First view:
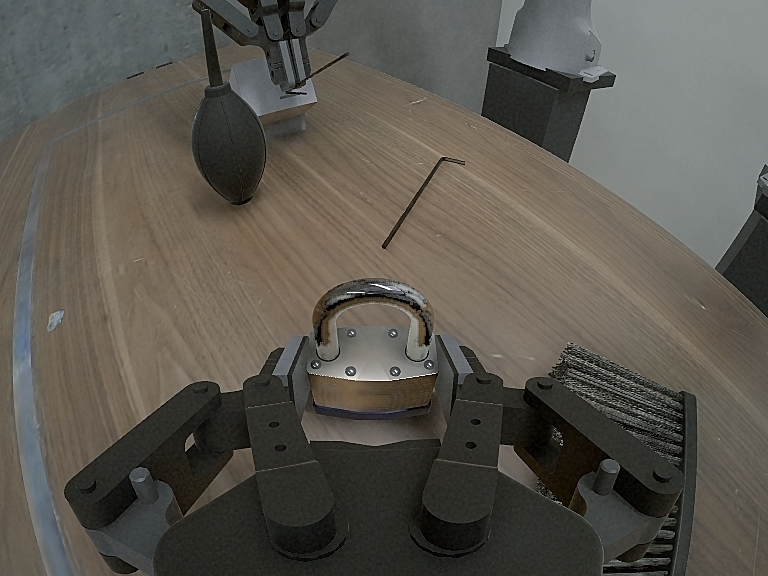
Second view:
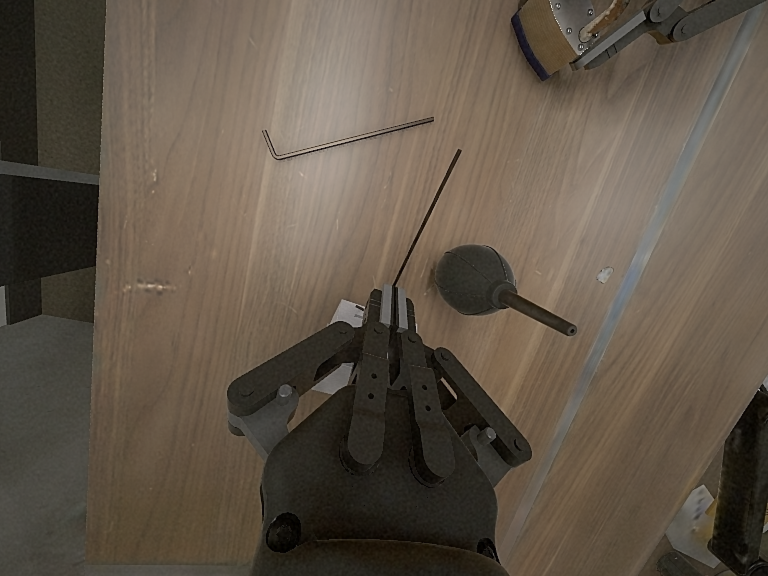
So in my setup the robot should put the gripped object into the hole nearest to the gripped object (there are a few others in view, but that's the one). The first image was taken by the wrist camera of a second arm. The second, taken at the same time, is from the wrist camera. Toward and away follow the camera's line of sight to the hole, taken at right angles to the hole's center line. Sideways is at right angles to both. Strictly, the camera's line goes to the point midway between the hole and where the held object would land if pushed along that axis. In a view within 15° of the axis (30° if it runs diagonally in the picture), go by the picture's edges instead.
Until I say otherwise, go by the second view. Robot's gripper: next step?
Tilt the gripped object's tail end 6° right and 4° towards the camera, pivoting on its leading end. Twist it 15° counterclockwise, as seen from its tail end. Shift the gripped object 2.7 mm right. Then guide it straight in.

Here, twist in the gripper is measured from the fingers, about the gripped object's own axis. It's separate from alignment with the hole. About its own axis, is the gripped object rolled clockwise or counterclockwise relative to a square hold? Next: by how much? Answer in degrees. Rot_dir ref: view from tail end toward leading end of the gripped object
15° clockwise
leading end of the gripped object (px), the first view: (295, 93)
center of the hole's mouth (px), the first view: (290, 95)
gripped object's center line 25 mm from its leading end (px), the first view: (305, 87)
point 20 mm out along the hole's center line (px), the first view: (296, 88)
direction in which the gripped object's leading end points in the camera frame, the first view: [-0.52, -0.26, 0.81]
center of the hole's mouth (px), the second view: (367, 319)
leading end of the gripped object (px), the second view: (366, 313)
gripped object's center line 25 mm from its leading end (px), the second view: (377, 288)
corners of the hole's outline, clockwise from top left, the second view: (354, 313), (379, 321), (379, 324), (354, 316)
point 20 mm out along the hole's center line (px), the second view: (377, 303)
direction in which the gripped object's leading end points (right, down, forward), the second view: [-0.33, 0.71, 0.62]
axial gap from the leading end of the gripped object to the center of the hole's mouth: 5.9 mm
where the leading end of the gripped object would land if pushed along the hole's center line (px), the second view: (364, 317)
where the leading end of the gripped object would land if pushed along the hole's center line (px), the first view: (293, 95)

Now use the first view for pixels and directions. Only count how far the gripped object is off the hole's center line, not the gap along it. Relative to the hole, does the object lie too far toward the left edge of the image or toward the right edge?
It lies too far toward the right edge.

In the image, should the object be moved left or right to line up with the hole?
Left
